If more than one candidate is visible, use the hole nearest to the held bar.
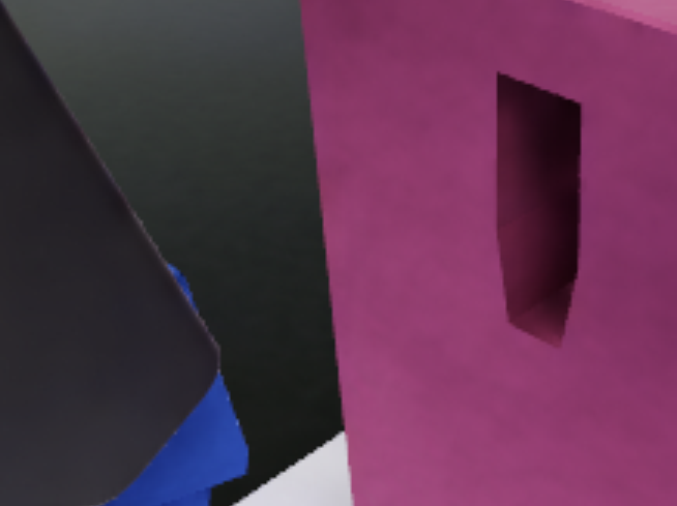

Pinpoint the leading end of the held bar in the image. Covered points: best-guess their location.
(214, 408)

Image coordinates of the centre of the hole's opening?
(536, 221)

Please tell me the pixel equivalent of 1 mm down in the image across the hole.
10.8

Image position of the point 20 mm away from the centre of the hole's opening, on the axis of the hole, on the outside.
(375, 315)

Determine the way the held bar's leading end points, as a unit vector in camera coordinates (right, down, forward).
[0.59, -0.16, 0.79]

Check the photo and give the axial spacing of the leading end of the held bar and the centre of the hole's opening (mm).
35

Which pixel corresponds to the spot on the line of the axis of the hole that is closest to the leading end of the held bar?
(216, 408)

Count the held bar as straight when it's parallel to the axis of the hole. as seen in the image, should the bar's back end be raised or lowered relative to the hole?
it should be lowered.

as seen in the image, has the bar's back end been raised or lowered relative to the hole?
it's been raised.

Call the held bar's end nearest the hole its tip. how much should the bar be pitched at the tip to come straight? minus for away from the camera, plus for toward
+9°

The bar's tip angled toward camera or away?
away
